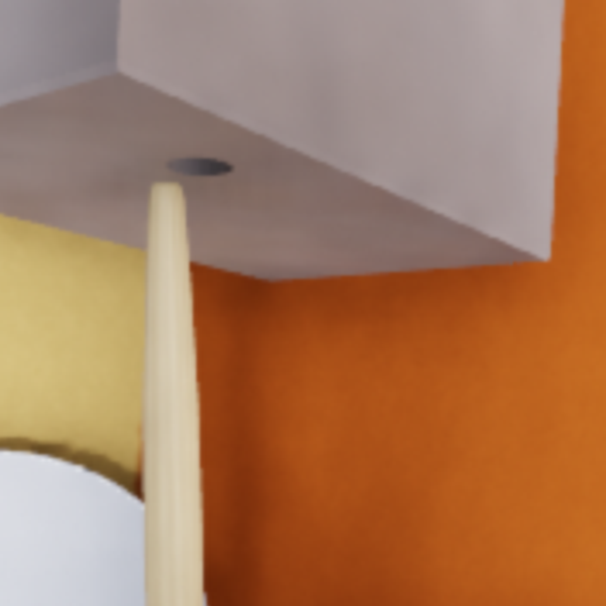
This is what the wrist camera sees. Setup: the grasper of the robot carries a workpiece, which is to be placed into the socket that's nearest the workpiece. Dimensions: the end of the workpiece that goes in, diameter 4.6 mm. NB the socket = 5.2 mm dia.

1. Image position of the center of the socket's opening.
[199, 167]
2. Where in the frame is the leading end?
[165, 182]
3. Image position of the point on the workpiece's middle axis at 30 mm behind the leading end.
[173, 535]
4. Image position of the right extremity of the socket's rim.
[233, 168]
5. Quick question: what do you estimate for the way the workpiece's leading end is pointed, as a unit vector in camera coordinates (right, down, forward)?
[-0.02, -0.96, -0.27]
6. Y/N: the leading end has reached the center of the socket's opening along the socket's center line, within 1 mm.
Yes
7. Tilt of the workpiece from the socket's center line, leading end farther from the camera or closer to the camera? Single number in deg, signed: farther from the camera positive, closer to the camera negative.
-15
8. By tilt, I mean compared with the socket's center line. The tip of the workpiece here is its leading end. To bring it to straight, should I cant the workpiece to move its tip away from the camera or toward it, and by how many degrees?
Tip away from the camera, 15°
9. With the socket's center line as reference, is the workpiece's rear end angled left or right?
Right
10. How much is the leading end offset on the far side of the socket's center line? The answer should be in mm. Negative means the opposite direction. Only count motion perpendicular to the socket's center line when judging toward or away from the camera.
2.1
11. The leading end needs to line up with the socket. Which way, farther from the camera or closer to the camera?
Closer
